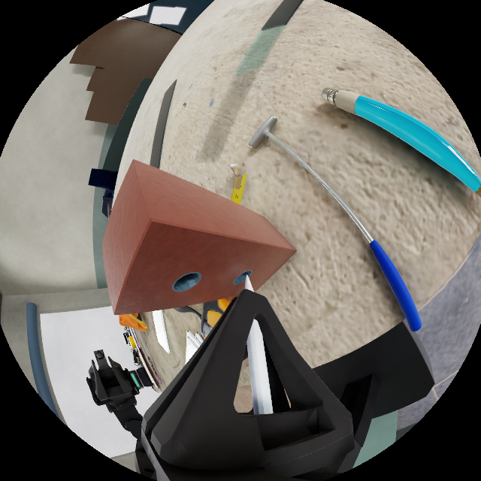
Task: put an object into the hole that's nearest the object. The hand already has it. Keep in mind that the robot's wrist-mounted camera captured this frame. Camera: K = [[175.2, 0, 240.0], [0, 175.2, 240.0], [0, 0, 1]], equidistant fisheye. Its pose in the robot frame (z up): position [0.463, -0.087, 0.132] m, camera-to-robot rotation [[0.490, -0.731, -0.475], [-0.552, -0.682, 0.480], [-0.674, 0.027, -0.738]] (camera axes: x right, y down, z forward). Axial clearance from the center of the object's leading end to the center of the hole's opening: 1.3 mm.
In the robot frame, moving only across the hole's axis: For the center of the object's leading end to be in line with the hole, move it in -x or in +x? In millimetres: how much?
-x, 3.6 mm
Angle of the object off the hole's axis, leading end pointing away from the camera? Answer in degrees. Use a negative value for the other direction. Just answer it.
24
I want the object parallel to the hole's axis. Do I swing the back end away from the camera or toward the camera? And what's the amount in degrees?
away, 24°
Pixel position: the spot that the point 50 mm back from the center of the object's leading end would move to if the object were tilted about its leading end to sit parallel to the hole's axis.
[299, 342]
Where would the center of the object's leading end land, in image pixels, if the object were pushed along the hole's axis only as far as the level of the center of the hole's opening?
[245, 273]
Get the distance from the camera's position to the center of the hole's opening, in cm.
10.8 cm
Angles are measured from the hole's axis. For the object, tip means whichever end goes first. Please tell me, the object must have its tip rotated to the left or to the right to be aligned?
To the left.
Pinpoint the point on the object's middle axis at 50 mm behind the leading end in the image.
[257, 359]
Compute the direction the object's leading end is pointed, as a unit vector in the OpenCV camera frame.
[-0.07, -0.63, 0.77]
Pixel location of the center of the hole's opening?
[242, 277]
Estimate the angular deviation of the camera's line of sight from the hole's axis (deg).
71°
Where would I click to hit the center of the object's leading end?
[246, 275]
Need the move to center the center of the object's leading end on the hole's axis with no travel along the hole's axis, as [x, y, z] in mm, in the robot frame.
[-3.6, 0.0, 0.0]
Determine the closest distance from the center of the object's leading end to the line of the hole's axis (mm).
3.6 mm
